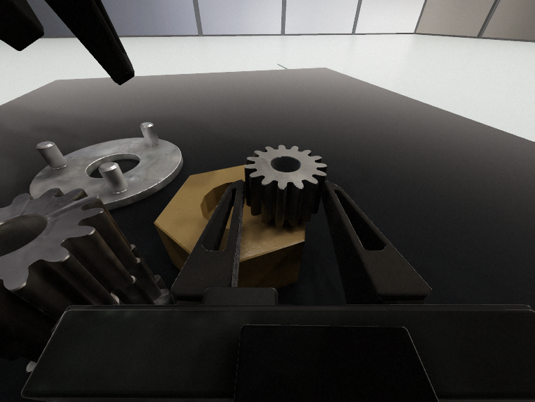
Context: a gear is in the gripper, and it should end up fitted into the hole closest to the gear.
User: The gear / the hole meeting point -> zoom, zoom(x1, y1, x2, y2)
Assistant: zoom(130, 40, 440, 350)
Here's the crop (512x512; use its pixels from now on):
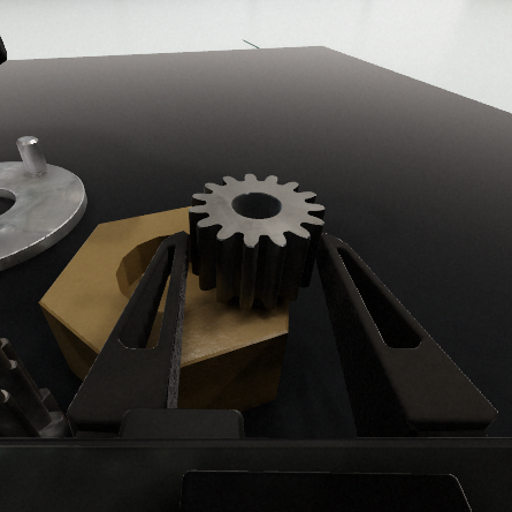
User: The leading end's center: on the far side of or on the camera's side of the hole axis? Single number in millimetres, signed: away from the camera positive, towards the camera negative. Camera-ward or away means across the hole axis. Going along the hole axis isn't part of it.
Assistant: -6.2
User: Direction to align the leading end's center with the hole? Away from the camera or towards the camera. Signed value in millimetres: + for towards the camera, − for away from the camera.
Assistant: -6.2
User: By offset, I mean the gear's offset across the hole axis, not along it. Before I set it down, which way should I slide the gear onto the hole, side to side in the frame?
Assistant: Left
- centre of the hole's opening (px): (176, 267)
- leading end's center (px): (251, 267)
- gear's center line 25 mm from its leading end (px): (256, 206)
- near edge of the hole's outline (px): (172, 312)
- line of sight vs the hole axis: 50°
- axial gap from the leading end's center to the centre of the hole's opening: 4.7 mm
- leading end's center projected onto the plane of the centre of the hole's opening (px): (250, 276)
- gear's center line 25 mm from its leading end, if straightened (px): (255, 205)
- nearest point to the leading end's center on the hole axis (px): (175, 258)
